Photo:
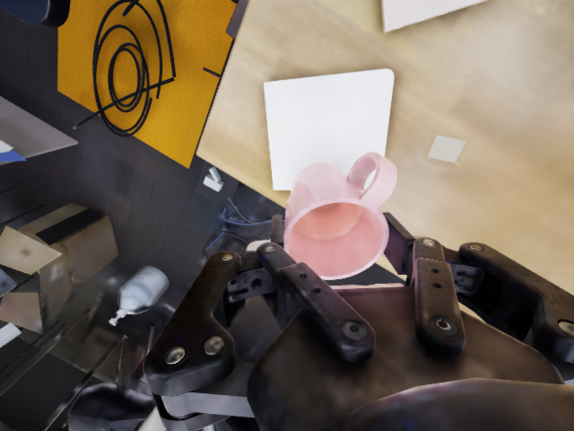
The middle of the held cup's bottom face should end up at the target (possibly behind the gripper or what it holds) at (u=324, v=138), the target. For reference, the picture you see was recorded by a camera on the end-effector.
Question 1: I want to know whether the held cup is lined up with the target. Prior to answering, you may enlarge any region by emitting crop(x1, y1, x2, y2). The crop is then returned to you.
crop(150, 20, 440, 310)
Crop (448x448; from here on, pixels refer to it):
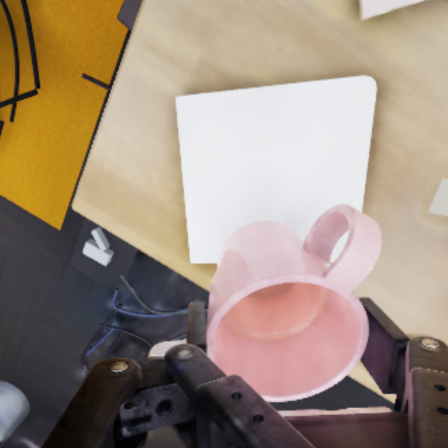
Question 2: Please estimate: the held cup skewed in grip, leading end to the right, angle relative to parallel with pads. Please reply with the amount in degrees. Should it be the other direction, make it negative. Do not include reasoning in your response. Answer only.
+0.4
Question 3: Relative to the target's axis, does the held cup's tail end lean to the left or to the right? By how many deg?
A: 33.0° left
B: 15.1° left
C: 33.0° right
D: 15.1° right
D
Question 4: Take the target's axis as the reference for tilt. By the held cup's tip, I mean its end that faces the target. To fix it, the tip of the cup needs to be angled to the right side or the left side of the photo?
It needs to be angled to the right side.
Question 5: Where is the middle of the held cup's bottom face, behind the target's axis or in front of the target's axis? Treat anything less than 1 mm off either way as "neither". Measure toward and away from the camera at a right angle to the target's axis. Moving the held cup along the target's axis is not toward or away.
Behind
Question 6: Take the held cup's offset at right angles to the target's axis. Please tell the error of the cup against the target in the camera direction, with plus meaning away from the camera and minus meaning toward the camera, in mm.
+32.3 mm
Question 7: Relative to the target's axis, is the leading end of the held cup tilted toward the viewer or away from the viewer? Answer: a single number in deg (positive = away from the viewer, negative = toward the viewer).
-1.3
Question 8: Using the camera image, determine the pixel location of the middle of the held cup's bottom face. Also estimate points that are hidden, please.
[262, 262]
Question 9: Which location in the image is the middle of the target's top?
[269, 183]
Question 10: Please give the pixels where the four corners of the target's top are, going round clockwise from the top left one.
[170, 92], [378, 74], [358, 265], [190, 263]
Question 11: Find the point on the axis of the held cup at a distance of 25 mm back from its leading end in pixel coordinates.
[270, 288]
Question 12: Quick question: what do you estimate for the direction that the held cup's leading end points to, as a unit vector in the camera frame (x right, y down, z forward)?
[-0.03, -0.56, 0.83]
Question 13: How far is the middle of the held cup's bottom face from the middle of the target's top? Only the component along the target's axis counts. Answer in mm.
Hard to tell from nearly end-on: probably 11 to 34 mm. A side view would settle it.
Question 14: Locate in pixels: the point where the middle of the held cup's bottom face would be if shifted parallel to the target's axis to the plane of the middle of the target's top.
[267, 244]
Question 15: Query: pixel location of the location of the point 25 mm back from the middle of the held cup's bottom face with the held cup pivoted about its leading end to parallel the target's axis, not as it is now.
[256, 284]
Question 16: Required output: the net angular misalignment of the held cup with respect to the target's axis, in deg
15.1°
